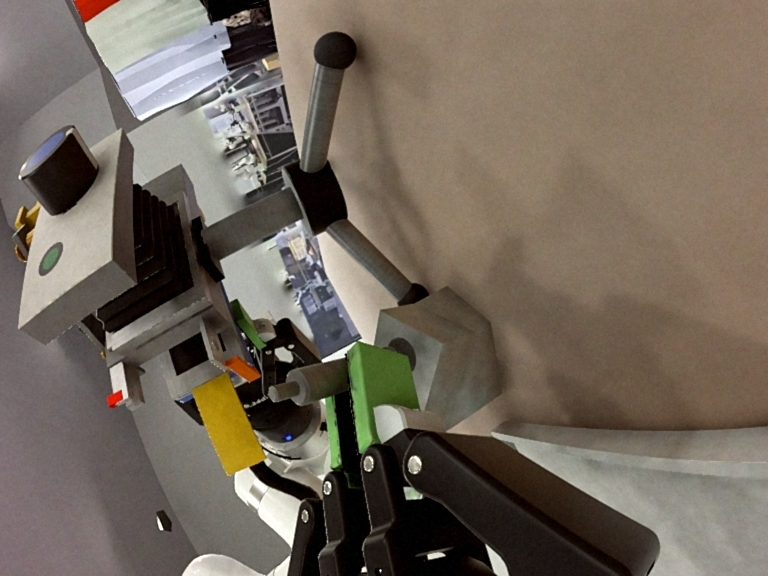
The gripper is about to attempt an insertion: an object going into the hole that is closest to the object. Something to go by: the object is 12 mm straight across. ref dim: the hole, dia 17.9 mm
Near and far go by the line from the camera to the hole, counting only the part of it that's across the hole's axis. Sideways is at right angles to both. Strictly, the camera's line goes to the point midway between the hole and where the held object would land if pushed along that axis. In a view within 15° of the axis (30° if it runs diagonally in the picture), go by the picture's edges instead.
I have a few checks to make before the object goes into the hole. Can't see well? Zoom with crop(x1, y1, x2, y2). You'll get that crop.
crop(340, 310, 440, 410)
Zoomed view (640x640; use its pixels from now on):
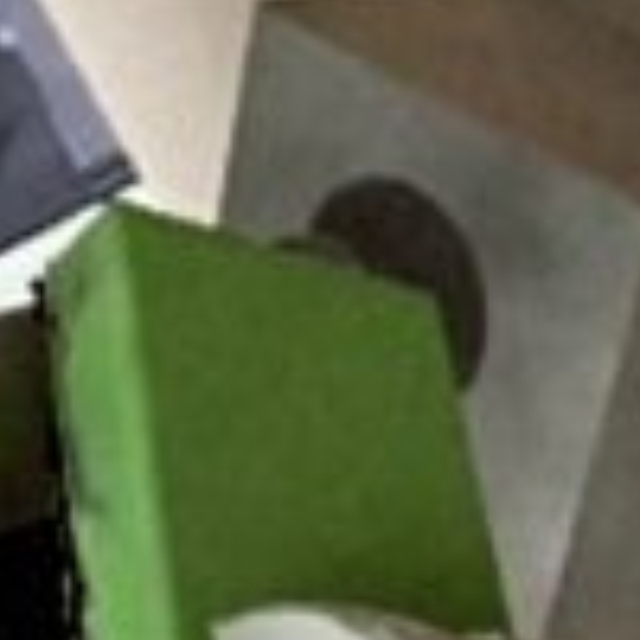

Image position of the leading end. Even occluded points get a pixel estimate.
(400, 294)

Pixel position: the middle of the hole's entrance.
(391, 298)

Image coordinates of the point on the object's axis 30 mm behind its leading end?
(115, 385)

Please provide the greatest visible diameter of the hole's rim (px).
251 px

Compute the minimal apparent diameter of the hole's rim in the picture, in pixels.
177 px

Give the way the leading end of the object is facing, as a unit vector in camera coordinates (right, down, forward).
[0.60, -0.02, 0.80]

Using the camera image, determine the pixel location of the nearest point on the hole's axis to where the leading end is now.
(374, 304)

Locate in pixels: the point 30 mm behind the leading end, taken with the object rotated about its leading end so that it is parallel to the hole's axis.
(65, 401)

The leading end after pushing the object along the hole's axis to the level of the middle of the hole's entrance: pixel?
(418, 288)

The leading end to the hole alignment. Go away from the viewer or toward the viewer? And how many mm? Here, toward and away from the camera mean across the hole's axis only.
away, 2.8 mm

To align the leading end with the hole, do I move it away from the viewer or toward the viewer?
away

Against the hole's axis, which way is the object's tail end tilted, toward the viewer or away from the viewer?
toward

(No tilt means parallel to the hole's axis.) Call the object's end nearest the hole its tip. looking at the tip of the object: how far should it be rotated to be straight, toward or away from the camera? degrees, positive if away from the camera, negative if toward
-9°
